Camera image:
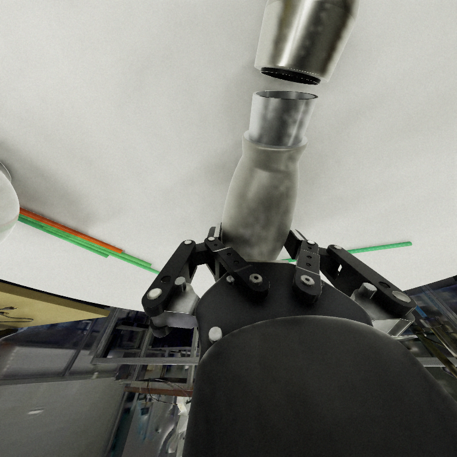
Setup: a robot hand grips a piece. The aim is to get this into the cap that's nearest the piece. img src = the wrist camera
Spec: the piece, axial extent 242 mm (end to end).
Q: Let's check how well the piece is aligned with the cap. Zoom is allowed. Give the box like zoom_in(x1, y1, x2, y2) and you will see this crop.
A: zoom_in(110, 0, 380, 270)
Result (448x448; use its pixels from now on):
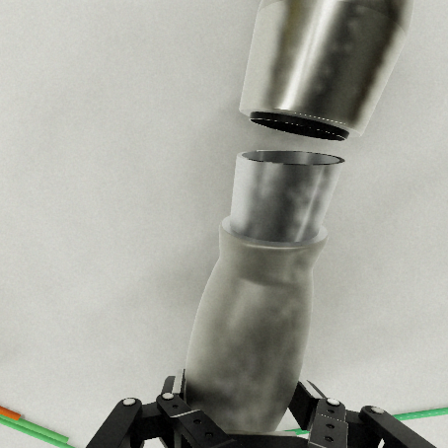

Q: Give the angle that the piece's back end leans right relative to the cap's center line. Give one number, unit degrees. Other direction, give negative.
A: 7

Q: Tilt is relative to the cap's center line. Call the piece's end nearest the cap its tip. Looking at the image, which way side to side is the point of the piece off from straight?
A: Left

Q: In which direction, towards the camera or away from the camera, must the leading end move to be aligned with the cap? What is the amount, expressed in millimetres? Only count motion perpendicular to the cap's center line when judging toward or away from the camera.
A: Can't tell exactly from this view: somewhere between 17.0 mm away and 33.0 mm away. A closer look or another angle would help.

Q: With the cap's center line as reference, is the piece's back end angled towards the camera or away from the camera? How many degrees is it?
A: 6 degrees away

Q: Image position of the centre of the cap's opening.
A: [296, 130]

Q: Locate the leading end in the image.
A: [289, 156]

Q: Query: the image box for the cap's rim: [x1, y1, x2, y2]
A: [250, 118, 345, 140]

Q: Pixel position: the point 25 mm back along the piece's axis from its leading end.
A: [268, 245]

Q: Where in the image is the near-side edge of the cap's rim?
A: [298, 124]

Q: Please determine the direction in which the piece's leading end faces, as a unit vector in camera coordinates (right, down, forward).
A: [0.01, -0.65, -0.76]

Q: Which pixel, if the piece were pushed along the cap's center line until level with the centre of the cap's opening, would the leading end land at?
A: [299, 122]

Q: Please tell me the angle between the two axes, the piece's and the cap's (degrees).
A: 9
